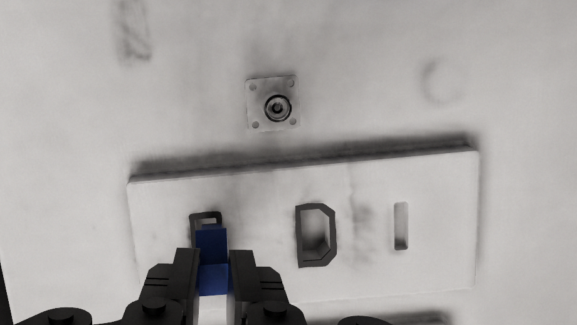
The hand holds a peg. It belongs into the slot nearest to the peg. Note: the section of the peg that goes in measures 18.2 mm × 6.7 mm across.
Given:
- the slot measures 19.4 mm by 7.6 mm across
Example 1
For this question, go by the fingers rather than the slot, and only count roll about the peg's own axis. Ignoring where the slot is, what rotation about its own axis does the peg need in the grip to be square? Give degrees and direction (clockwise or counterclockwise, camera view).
6° clockwise
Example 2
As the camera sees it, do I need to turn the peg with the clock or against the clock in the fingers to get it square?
with
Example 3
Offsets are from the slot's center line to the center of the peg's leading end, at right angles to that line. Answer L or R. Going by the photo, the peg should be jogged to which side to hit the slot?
L
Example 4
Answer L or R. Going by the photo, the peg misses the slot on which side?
R
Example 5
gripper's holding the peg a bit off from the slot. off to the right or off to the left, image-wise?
to the right
